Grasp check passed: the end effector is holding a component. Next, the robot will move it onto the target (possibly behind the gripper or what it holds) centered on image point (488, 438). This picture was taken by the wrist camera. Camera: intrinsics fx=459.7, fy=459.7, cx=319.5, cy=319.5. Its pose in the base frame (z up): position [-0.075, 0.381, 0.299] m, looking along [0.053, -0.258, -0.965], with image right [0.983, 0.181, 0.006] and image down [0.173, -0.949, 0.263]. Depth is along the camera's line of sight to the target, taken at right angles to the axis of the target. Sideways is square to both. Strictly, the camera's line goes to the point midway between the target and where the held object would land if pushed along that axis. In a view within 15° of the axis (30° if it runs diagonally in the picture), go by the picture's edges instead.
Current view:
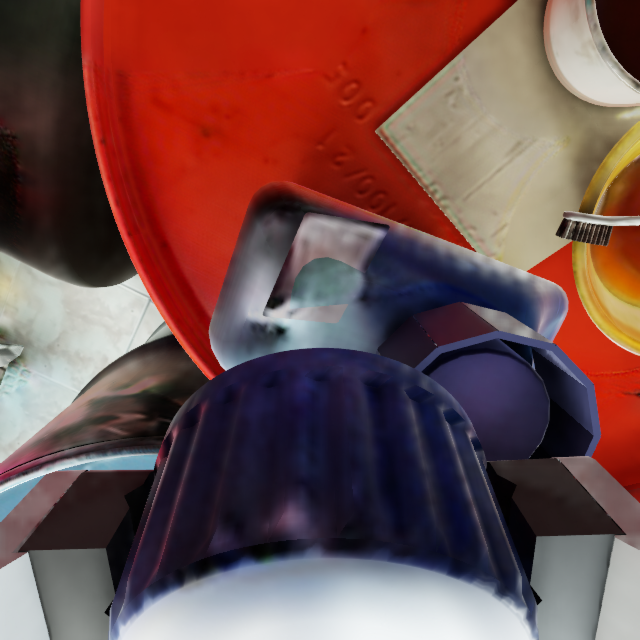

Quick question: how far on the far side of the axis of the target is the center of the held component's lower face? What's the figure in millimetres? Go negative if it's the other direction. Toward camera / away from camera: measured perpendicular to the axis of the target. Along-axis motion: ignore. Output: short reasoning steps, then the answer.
Leading end at (320, 479), target at (488, 438)
Gap along the axis ≈ 16.5 mm
Pushed straight on, it lands at (320, 427)
Its miss has a component of 64.3 px to the near side
Scale that way ≈ 4.72 px/mm
Offset = 64.3 / 4.72 = 13.6 mm
Answer: -13.6
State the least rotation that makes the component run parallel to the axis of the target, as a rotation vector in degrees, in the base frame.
[-14, -3, 0]
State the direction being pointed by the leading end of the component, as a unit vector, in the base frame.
[-0.05, 0.24, -0.97]
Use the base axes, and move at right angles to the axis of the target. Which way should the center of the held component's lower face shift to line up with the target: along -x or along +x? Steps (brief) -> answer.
Move right ≈ 29.2 mm, along [0.85, 0.52, 0.00]
Move to the far side ≈ 13.6 mm, along [0.52, -0.85, 0.00]
x: 29.2 × 0.85 + 13.6 × 0.52 = 31.9 mm
Answer: +x
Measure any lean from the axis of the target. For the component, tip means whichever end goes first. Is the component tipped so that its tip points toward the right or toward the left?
Its tip points toward the right.
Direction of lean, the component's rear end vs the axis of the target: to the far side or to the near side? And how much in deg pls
far side, 14 deg
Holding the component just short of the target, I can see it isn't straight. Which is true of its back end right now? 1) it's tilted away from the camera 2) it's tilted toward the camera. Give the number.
1
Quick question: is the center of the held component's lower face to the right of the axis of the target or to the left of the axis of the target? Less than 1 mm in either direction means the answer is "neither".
left
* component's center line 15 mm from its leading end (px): (322, 574)
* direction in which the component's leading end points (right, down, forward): [-0.01, -0.50, 0.87]
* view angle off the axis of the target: 35 deg
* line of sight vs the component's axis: 49 deg
